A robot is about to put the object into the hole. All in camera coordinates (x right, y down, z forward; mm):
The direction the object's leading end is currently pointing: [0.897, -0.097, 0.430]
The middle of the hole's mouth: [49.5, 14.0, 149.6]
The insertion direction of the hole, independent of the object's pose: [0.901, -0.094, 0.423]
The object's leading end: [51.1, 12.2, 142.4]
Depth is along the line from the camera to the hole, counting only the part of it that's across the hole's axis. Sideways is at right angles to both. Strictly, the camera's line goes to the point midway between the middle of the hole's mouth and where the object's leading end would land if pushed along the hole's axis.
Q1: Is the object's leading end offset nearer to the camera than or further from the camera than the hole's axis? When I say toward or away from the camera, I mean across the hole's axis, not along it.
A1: nearer
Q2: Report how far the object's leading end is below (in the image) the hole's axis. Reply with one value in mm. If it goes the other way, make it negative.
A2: 0
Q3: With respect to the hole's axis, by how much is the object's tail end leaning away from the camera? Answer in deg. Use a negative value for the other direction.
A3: 0
